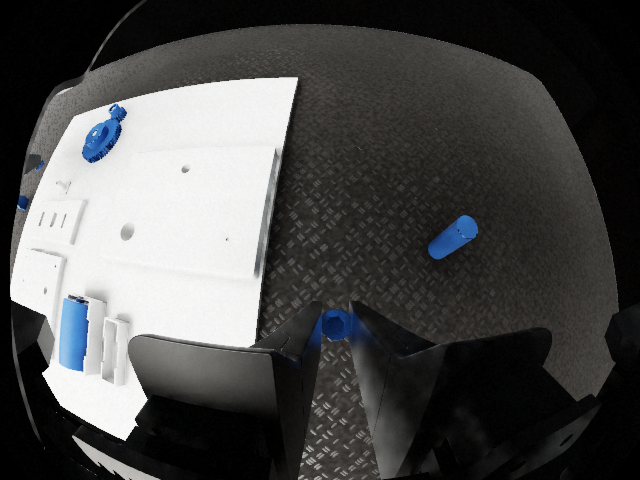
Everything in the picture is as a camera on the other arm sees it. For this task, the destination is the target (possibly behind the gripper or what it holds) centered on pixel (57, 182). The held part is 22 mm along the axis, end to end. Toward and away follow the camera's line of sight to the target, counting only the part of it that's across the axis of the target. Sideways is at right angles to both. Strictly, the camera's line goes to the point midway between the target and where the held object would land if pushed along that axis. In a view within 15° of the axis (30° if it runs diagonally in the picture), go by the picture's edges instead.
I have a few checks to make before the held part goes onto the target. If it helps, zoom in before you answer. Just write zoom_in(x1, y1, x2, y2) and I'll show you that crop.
zoom_in(0, 130, 100, 230)
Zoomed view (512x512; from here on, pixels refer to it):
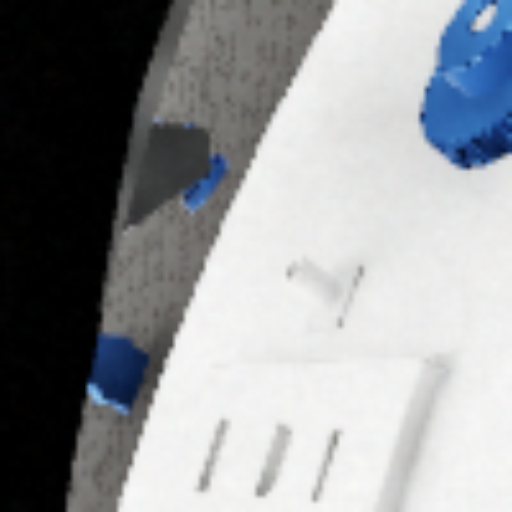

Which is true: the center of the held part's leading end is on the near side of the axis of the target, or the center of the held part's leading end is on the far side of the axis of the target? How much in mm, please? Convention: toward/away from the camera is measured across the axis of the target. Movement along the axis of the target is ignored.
Hard to tell from this view: probably between 4 mm to the near side and 10 mm to the far side. A closer look or another angle would help.

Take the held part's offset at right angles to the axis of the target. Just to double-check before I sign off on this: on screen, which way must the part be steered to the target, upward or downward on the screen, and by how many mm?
Downward, 4 mm

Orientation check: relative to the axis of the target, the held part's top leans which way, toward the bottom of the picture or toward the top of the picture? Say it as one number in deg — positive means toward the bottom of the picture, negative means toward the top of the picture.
-8

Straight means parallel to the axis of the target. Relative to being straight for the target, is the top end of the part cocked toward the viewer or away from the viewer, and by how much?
Away from the viewer, 9°

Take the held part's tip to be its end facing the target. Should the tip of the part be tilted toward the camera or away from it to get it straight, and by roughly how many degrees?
Away from the camera, 9°
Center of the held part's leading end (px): x=210, y=186
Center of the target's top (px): x=293, y=268
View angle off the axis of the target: 65°
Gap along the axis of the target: 31 mm
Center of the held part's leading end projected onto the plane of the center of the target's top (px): x=293, y=250
